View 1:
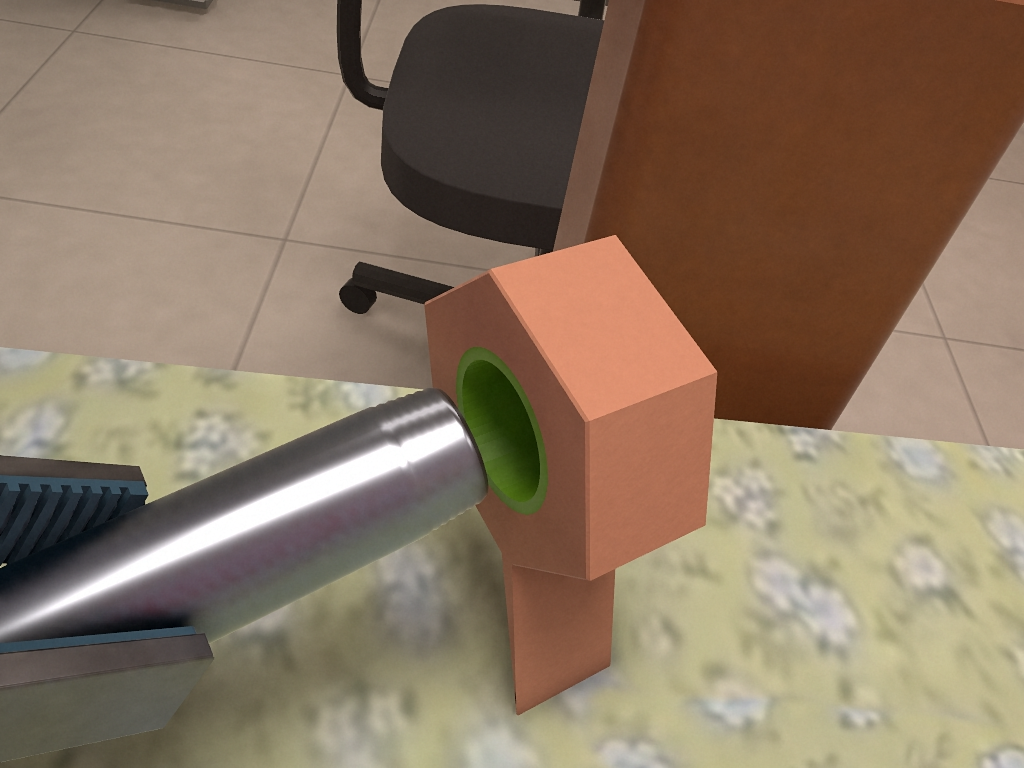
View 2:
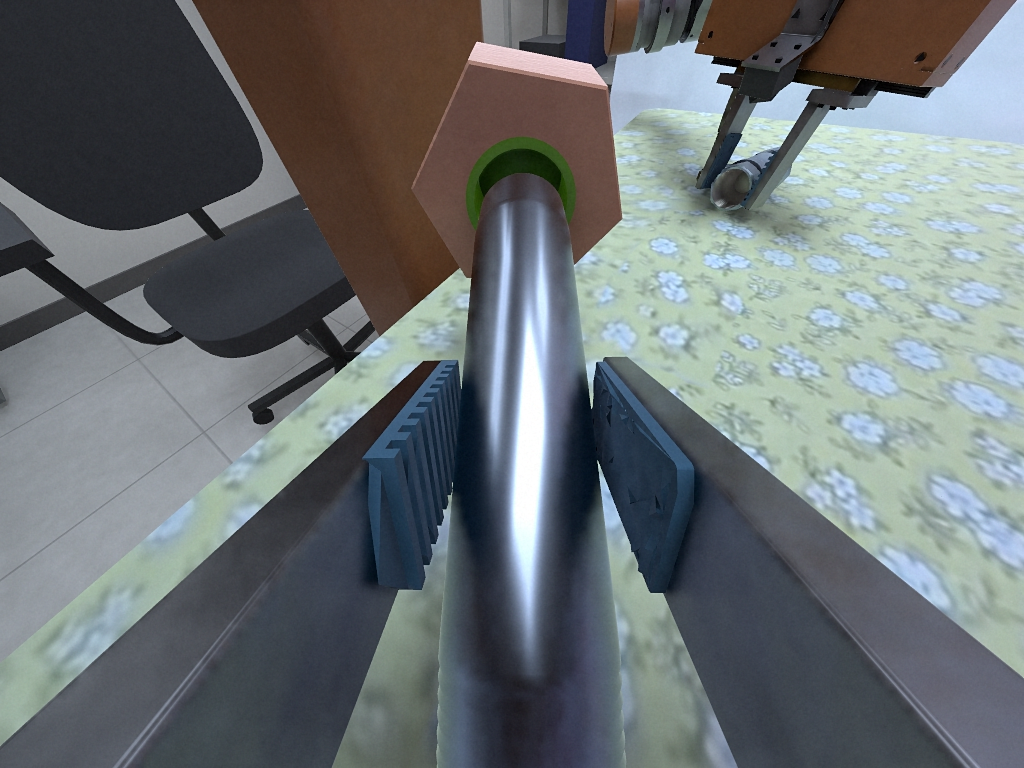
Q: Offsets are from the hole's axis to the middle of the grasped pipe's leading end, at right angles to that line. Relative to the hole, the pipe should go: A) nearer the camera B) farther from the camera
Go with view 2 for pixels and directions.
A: B

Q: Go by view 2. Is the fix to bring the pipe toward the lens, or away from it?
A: Away from the lens, 1.9 mm.

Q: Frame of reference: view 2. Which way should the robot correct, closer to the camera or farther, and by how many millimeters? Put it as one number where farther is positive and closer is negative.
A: +1.9 mm

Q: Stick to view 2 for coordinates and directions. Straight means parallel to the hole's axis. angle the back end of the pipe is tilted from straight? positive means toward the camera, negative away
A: -9°
